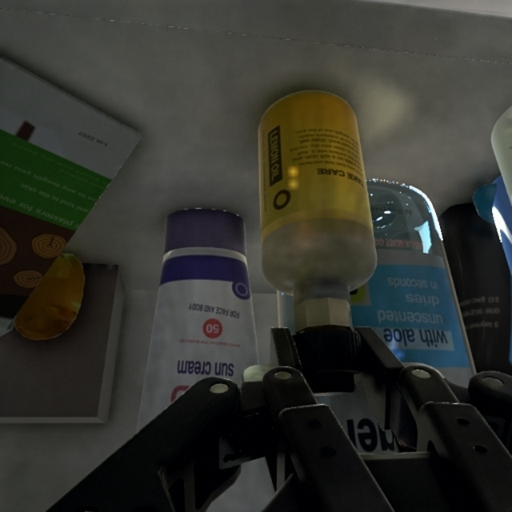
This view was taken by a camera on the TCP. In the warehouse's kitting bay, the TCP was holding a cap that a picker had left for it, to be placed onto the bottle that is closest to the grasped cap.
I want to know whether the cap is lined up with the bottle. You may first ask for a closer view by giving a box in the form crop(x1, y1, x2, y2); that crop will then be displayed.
crop(250, 300, 360, 410)
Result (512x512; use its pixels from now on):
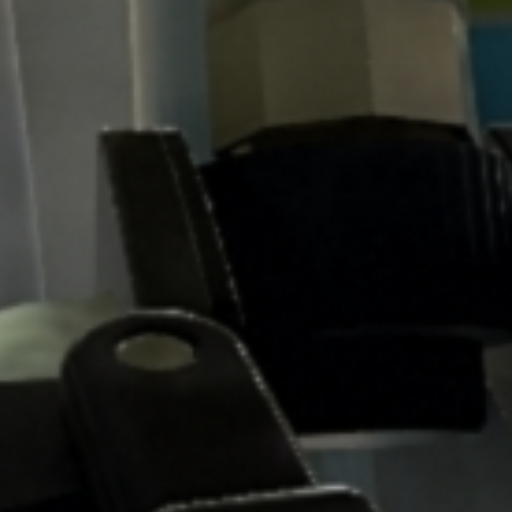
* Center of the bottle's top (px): (347, 152)
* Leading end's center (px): (340, 173)
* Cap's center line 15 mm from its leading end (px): (358, 365)
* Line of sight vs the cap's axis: 79°
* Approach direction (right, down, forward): [-0.02, -0.90, 0.43]
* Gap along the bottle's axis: 1.8 mm
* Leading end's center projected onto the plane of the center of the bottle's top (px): (338, 152)
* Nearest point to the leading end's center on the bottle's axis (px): (349, 173)
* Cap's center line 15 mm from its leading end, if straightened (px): (357, 363)
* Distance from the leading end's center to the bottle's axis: 0.7 mm
